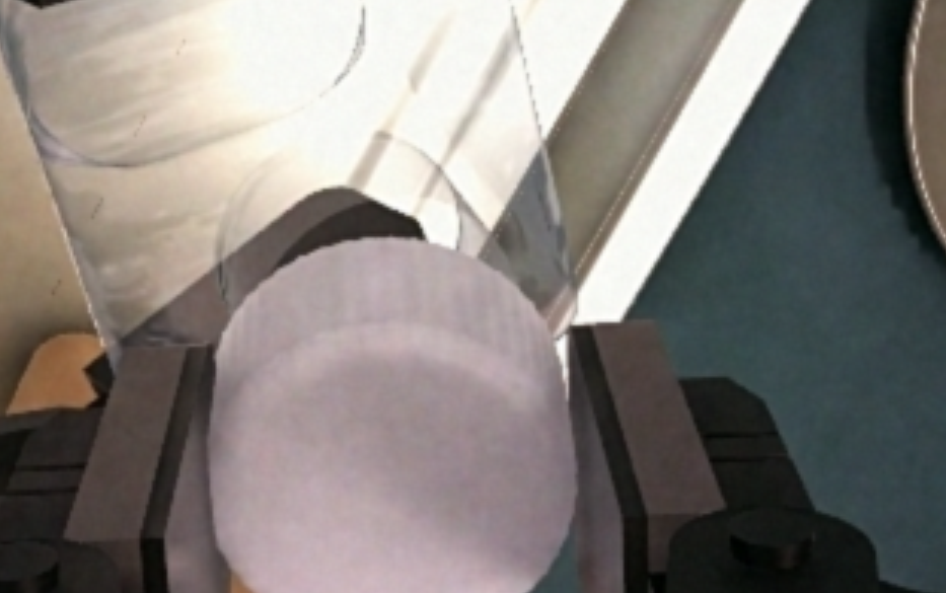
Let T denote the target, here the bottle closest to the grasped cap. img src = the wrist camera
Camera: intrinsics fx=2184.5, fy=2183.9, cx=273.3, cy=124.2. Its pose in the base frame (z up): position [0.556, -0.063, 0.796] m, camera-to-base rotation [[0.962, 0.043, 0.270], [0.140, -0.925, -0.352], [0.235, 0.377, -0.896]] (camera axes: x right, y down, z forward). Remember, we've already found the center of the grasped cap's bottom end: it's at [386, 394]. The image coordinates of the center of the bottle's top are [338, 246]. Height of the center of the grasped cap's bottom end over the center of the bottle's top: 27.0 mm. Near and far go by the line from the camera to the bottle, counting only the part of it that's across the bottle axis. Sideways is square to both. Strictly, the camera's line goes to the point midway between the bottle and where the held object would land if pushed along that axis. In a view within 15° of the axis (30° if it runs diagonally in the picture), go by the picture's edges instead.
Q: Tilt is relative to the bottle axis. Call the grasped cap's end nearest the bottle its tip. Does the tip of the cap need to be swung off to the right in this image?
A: No.
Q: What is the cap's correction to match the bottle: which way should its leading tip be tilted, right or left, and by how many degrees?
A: Left, 14 degrees
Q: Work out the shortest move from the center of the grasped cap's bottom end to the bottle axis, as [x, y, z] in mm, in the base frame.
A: [3.0, 0.9, 0.0]
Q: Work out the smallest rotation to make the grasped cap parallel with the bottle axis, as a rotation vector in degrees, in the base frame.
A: [-2, 15, 0]
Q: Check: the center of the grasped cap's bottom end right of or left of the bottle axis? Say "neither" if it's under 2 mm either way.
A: left
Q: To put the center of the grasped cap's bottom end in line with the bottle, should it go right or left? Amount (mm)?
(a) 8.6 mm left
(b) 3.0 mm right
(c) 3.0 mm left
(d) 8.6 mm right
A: b
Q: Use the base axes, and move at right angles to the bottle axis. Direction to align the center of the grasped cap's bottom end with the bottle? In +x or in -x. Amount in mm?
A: +x, 3.0 mm
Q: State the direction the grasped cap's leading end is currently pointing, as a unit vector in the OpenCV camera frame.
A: [0.04, -0.39, 0.92]
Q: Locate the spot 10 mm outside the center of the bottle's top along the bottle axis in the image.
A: [367, 293]
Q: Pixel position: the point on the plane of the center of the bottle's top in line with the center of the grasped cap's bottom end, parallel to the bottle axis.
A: [305, 254]
